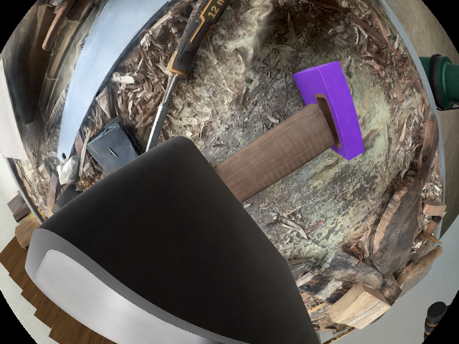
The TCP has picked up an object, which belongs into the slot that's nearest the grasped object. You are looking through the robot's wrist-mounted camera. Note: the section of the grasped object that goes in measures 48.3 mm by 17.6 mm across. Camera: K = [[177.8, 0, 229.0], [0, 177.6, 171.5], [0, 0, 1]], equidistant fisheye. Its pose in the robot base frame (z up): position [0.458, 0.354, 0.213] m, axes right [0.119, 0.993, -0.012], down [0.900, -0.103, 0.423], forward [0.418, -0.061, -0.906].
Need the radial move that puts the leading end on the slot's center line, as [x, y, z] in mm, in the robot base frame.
[-0.5, -0.2, 2.1]
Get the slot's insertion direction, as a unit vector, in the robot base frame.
[-0.38, 0.92, 0.00]
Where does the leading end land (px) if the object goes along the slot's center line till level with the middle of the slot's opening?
(328, 121)
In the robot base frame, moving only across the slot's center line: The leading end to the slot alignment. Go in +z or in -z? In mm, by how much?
+z, 2 mm
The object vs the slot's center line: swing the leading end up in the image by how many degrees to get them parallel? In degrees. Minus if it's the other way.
-6
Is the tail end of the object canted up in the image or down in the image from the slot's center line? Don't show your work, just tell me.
Down
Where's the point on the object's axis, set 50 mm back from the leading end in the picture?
(285, 148)
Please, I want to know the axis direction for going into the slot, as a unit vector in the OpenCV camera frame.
[0.87, -0.44, -0.22]
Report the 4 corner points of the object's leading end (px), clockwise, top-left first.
(311, 102), (319, 103), (336, 144), (328, 139)
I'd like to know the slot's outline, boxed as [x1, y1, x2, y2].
[315, 97, 340, 146]
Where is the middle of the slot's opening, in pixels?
(328, 121)
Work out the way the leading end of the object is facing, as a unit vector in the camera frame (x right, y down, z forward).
[0.82, -0.53, -0.22]
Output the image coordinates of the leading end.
(324, 123)
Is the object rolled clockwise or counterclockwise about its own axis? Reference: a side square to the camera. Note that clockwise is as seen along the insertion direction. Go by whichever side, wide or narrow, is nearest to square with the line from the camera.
Clockwise
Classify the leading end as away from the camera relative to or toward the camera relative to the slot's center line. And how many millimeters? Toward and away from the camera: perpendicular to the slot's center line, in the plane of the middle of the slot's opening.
Hard to tell from this view: somewhere between 2 mm toward and 9 mm away. A closer look or another angle would help.
